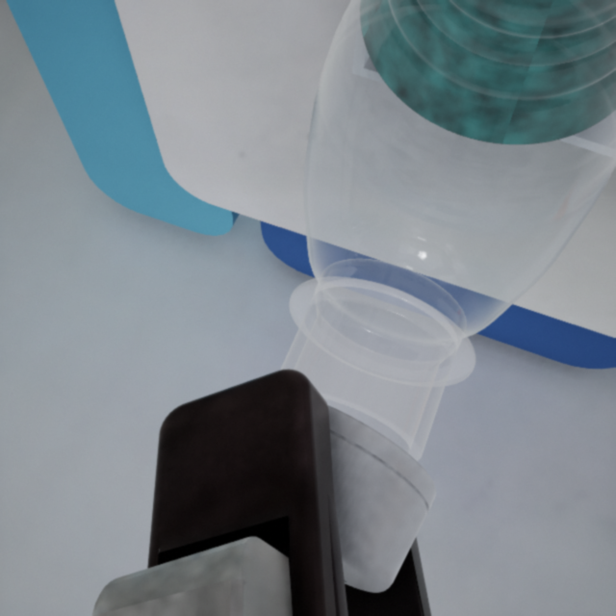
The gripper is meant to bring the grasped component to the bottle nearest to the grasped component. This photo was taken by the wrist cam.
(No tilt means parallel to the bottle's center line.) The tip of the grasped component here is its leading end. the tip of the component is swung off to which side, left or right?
right
